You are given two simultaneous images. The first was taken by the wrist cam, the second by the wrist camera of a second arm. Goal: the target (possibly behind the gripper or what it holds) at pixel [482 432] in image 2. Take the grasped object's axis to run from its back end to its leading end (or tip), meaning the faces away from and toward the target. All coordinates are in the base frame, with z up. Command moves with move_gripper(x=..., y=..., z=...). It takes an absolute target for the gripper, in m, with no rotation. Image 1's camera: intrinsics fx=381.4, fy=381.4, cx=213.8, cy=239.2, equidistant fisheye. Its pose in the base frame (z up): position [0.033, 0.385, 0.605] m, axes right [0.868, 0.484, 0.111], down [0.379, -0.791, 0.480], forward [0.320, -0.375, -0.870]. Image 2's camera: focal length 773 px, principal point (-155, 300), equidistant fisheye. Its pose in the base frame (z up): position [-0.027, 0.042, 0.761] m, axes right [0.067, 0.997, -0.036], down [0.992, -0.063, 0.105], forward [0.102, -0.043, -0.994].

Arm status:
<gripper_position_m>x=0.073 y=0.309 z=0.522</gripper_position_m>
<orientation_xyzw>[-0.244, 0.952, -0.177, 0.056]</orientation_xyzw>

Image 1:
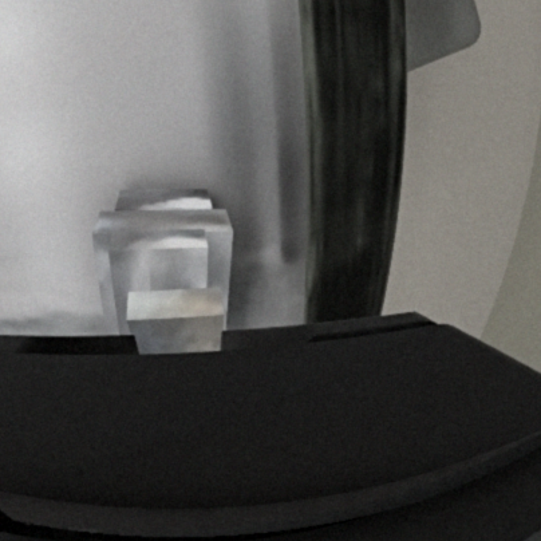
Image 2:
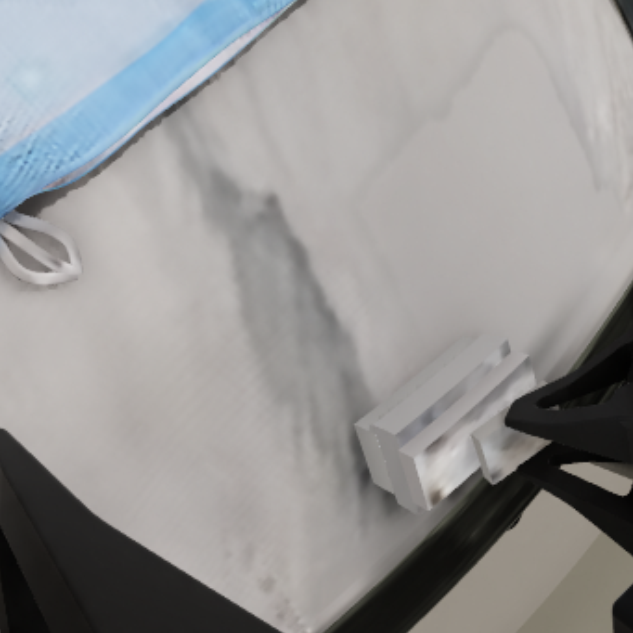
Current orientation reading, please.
[-0.244, 0.952, -0.177, 0.056]
